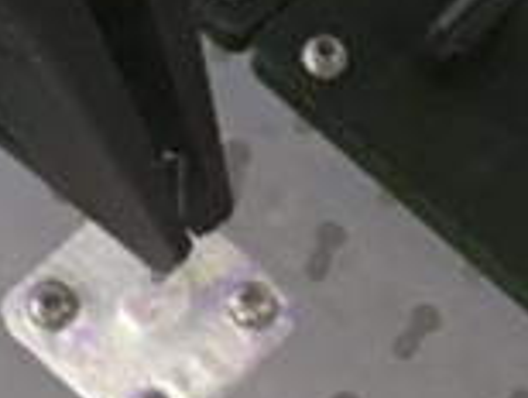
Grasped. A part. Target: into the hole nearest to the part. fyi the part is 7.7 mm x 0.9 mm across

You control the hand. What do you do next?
Twist the part 6° anticlockwise, as seen from its rear end. Move the part 3 mm to the left and 2 mm nearer to the camera. Then guide it straight in.
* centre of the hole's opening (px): (152, 291)
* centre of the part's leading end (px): (167, 276)
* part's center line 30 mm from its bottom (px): (168, 174)
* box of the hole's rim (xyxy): [128, 268, 177, 314]
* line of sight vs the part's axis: 26°
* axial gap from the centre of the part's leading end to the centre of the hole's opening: 2 mm
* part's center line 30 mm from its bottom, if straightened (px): (170, 172)
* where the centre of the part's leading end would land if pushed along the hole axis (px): (167, 281)
